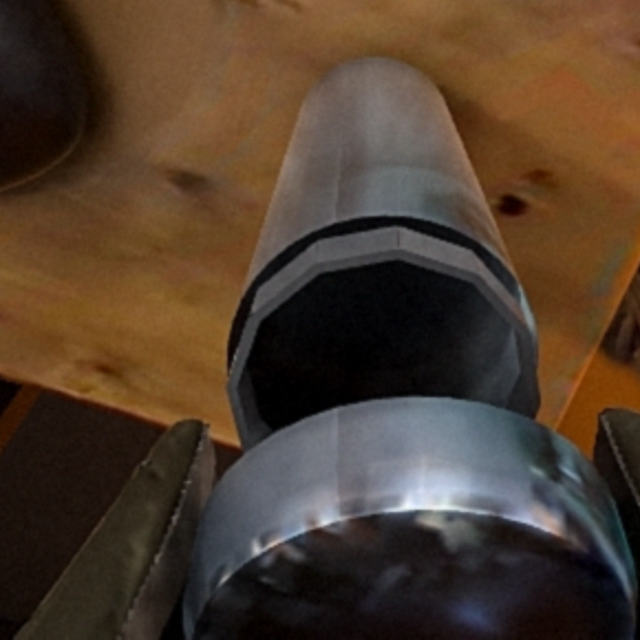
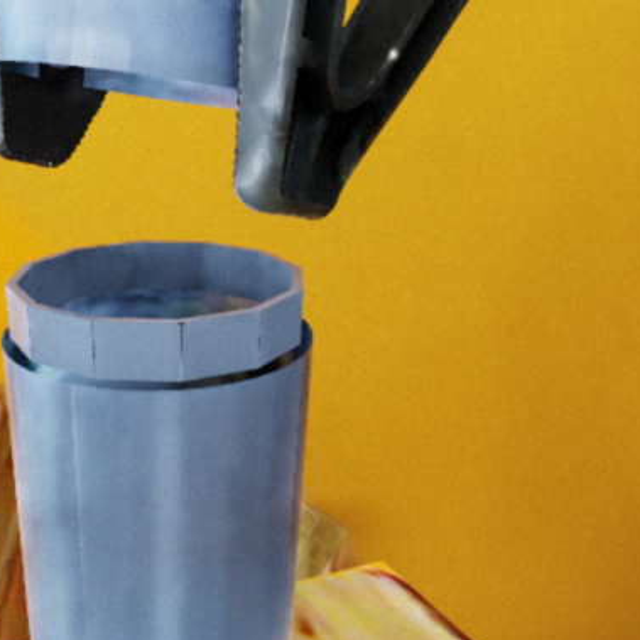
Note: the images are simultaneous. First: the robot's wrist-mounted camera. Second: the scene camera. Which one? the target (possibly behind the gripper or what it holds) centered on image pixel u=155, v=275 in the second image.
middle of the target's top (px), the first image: (385,395)
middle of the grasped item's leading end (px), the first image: (407,552)
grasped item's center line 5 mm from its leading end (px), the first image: (410,598)
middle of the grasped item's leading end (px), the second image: (163,91)
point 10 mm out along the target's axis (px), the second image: (154,203)
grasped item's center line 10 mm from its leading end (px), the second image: (174,8)
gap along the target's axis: 23.8 mm
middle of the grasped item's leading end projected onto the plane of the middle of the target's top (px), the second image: (164,268)
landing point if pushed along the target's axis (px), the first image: (398,417)
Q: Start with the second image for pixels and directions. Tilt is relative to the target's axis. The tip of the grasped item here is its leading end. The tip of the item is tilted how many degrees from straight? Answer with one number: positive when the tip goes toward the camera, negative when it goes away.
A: +9°
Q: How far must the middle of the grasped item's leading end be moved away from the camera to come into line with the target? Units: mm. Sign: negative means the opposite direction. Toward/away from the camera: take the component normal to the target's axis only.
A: -3.7
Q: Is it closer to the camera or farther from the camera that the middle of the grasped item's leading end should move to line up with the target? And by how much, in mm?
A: closer, 3.7 mm
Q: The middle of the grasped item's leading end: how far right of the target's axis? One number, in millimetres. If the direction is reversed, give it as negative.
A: 1.2
